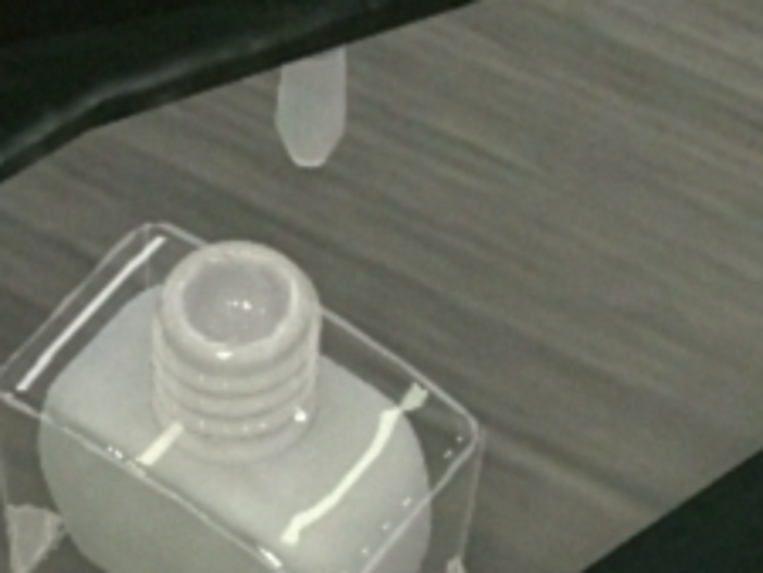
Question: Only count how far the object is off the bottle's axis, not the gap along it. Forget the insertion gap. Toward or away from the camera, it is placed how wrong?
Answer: Too much toward the camera

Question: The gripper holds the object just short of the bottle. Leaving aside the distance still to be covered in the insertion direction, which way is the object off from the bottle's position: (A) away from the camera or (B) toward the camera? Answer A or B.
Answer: B

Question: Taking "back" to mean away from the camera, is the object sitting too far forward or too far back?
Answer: too far forward

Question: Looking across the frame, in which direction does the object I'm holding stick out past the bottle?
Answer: To the right.
